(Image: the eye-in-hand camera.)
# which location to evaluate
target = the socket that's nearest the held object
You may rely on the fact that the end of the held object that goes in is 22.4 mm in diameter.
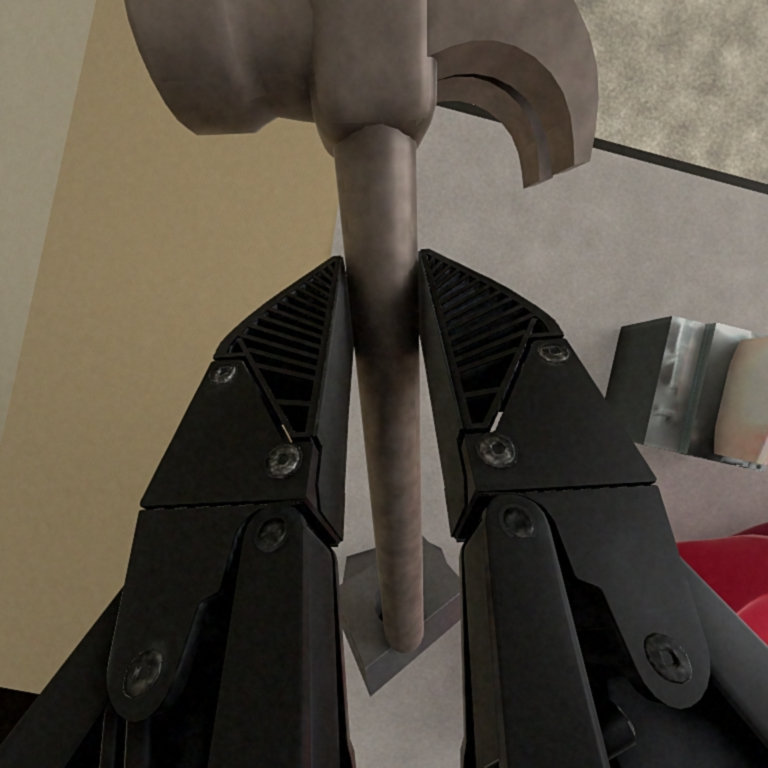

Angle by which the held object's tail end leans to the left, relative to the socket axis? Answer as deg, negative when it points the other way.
-1

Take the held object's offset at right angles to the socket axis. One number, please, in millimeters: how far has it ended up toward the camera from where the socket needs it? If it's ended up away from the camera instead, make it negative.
+15 mm

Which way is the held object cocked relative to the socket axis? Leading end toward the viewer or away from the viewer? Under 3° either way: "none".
none

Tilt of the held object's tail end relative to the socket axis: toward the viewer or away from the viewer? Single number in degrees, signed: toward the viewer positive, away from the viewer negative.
1

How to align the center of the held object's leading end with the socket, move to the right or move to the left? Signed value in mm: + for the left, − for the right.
4

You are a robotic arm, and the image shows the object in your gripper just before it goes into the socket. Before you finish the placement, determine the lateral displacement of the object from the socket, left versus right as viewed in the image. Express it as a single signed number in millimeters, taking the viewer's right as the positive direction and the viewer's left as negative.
+4 mm
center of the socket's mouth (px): (393, 602)
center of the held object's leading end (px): (403, 628)
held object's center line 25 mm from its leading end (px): (402, 601)
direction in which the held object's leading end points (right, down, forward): [0.06, 0.92, 0.39]
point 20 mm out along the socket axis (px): (391, 580)

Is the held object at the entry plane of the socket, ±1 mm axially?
yes
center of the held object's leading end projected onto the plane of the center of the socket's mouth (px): (403, 629)
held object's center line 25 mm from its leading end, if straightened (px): (401, 600)
